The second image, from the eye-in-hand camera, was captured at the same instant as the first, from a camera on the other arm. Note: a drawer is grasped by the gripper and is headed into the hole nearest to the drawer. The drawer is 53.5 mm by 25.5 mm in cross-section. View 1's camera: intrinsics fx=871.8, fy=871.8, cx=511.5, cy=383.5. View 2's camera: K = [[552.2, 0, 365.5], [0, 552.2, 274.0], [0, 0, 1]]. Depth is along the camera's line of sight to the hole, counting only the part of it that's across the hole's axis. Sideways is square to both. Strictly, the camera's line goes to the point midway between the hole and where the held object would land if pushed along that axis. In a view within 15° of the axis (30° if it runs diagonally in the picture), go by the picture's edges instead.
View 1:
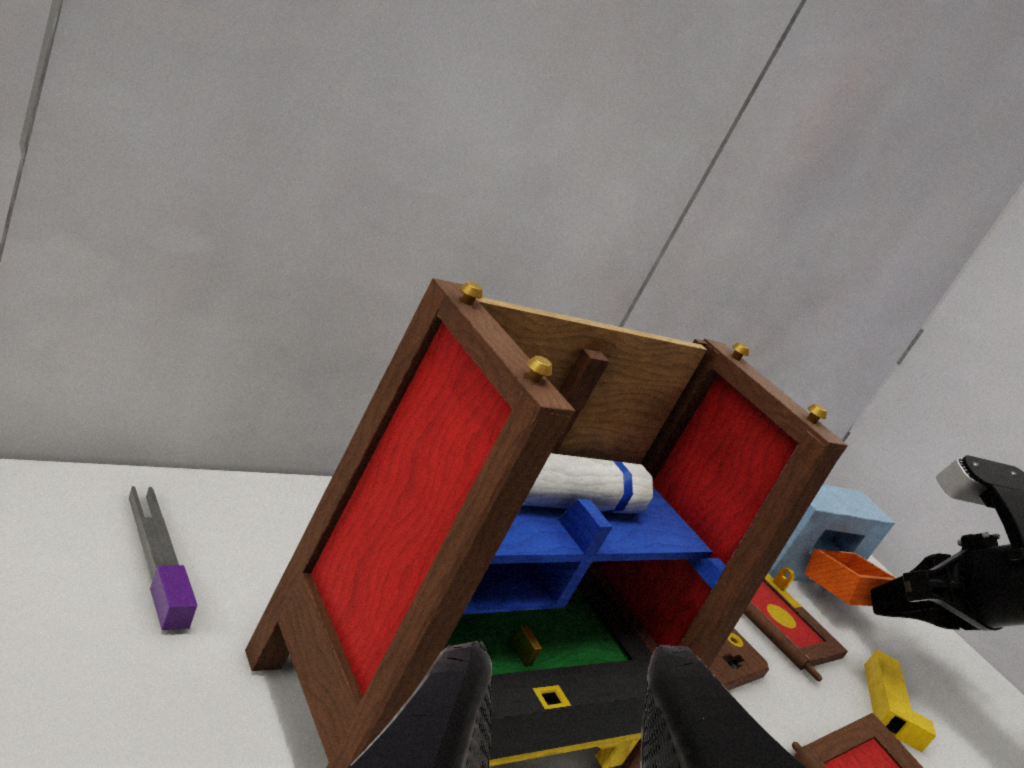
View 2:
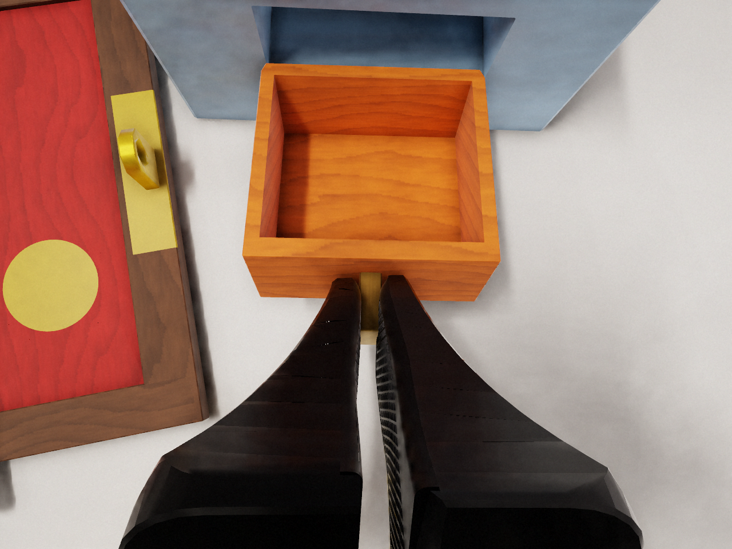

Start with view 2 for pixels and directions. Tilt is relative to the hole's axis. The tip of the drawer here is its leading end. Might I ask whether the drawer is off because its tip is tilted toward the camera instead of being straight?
No
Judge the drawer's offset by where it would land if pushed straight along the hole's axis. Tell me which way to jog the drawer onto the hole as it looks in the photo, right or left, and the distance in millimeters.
Right, 1.9 millimeters
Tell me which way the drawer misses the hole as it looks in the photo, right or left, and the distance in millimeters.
Left, 1.9 millimeters
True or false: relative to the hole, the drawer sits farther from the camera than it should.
True
